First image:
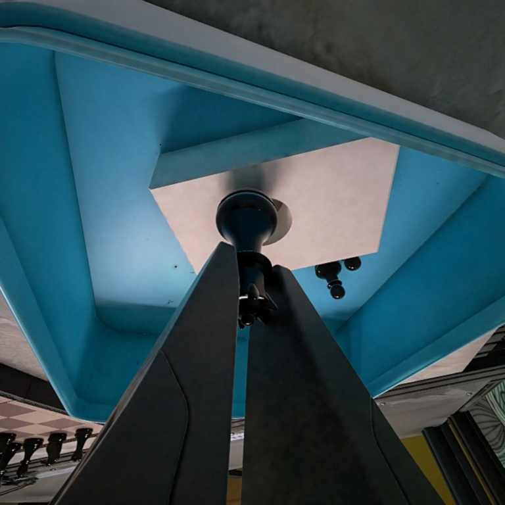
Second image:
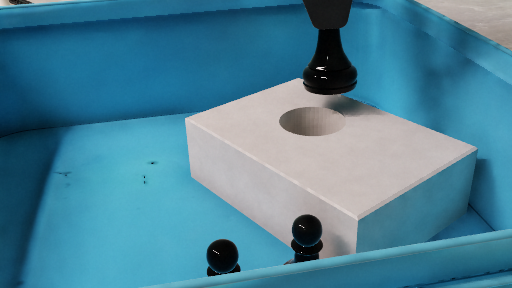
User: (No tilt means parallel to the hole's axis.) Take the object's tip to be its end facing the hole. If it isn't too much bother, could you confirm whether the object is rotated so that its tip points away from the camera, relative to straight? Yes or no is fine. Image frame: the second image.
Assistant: No
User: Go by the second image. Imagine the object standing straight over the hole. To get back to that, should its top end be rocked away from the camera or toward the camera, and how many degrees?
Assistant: Toward the camera, 4.2 degrees.
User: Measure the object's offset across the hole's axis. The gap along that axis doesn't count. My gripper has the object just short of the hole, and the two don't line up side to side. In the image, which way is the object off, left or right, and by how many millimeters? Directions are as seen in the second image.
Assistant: Right, 6.0 mm
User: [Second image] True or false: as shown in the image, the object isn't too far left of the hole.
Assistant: True
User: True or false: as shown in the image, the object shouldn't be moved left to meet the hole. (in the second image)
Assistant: False
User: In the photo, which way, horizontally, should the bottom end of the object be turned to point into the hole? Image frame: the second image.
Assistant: Left
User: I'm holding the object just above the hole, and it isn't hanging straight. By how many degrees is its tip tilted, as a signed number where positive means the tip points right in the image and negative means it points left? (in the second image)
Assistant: 2.6°
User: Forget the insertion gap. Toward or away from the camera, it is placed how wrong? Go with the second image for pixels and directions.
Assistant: Too far away from the camera
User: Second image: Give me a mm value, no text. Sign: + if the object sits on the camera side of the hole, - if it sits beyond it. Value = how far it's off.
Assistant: -12.0
